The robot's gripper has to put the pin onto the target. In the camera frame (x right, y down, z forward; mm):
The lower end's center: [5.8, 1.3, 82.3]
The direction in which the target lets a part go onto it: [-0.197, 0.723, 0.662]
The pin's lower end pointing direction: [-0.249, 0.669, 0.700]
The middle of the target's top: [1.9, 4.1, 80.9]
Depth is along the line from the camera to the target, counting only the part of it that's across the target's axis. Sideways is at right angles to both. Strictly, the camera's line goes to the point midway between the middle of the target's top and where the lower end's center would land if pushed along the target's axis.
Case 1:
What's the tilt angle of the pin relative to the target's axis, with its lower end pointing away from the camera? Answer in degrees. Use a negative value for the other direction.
3
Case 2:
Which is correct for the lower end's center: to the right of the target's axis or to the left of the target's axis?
right
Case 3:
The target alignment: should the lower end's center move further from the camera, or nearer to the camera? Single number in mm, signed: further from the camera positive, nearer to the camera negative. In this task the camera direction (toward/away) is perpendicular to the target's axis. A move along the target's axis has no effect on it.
-4
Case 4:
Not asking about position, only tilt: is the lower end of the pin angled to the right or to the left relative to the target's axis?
left
